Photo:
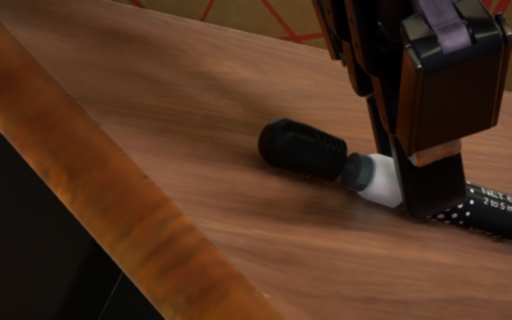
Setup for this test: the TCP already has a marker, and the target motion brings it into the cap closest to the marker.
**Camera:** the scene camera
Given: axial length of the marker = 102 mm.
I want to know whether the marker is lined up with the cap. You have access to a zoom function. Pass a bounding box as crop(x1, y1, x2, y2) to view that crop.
crop(310, 120, 430, 240)
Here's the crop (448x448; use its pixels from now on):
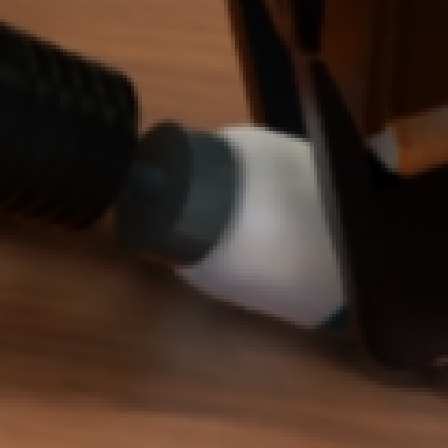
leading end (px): (119, 177)
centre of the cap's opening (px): (91, 151)
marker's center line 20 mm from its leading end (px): (296, 232)
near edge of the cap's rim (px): (129, 163)
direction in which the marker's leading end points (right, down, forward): [-0.84, -0.25, -0.48]
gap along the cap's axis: 4.3 mm
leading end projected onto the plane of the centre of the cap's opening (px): (80, 165)

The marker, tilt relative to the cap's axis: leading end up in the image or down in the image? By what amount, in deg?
down, 1°

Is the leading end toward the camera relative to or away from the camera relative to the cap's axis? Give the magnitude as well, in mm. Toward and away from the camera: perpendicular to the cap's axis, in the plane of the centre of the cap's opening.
away, 1.1 mm

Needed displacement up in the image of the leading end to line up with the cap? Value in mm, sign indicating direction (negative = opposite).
1.5

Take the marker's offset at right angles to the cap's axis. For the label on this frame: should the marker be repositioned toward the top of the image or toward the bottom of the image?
Top
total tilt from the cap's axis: 1°
